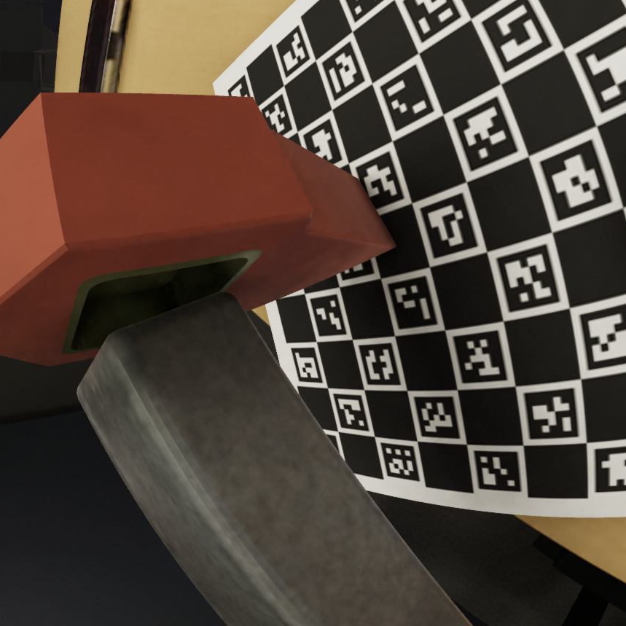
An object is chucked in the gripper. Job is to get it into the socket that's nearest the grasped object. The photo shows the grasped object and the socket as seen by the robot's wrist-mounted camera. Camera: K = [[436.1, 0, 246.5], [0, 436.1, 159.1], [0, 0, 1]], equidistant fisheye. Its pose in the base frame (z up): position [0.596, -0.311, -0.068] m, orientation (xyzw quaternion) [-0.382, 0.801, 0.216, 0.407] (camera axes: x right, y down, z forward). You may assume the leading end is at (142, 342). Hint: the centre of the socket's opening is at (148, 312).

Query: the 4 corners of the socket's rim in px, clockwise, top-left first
(90, 283), (255, 253), (181, 328), (68, 352)

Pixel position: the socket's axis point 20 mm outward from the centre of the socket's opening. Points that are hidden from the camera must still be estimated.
(180, 401)

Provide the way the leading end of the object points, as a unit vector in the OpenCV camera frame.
[-0.52, -0.75, 0.41]

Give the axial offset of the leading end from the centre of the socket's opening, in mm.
5

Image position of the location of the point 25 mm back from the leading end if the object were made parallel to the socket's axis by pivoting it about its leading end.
(183, 452)

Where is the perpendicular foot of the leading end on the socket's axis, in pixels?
(156, 335)

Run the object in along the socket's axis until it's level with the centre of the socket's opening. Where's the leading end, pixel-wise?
(134, 320)

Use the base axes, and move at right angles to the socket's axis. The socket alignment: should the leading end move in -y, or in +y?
-y

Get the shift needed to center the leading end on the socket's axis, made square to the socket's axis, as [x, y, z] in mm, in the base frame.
[0.0, -3.9, -2.1]

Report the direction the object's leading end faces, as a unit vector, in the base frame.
[0.99, 0.04, 0.16]

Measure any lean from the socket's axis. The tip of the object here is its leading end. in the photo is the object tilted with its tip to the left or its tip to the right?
left

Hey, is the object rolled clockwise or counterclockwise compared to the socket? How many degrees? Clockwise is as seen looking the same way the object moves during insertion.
3.5 degrees clockwise

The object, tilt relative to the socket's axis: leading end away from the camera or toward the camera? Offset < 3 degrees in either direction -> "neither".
neither

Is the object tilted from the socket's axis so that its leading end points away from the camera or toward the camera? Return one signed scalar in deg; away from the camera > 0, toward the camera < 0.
-0.8

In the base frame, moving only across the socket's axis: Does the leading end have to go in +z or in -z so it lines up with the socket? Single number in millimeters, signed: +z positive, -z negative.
-2

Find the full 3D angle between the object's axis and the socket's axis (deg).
9.4

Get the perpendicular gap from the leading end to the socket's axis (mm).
4
